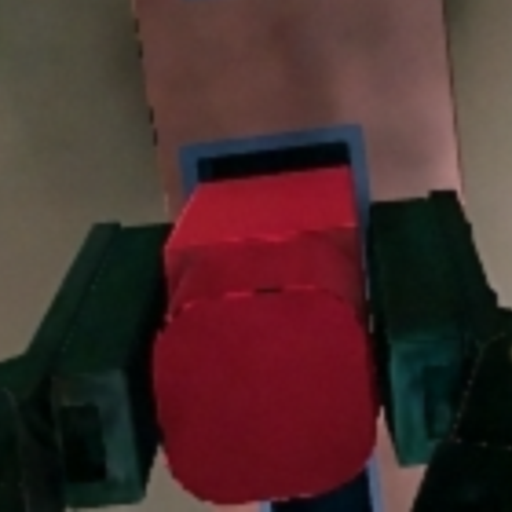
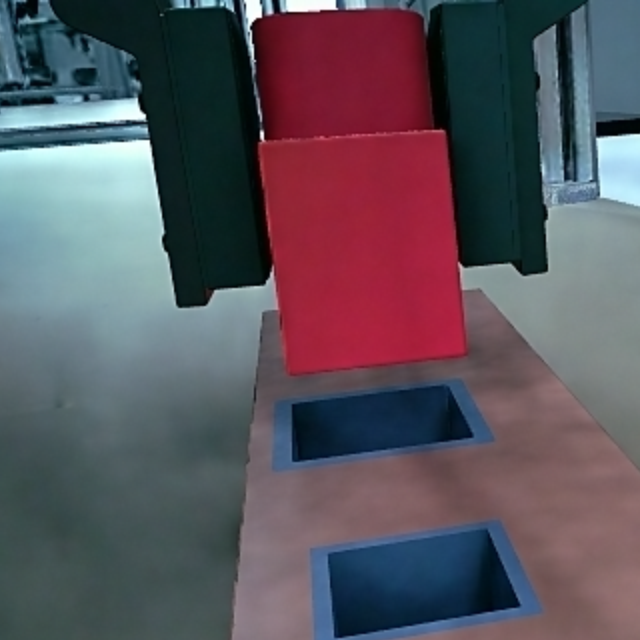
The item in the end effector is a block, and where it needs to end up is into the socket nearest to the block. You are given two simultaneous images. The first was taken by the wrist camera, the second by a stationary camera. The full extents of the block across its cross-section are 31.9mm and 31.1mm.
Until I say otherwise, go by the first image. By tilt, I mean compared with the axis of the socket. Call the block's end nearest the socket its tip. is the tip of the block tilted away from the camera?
yes
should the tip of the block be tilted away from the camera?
no
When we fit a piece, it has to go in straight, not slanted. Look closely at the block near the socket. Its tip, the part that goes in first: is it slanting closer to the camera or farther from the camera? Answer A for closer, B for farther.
B
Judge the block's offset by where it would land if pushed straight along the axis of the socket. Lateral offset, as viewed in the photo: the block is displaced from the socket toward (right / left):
Right
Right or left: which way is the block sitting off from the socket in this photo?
right
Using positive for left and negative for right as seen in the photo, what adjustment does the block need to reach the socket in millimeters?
+0.8 mm
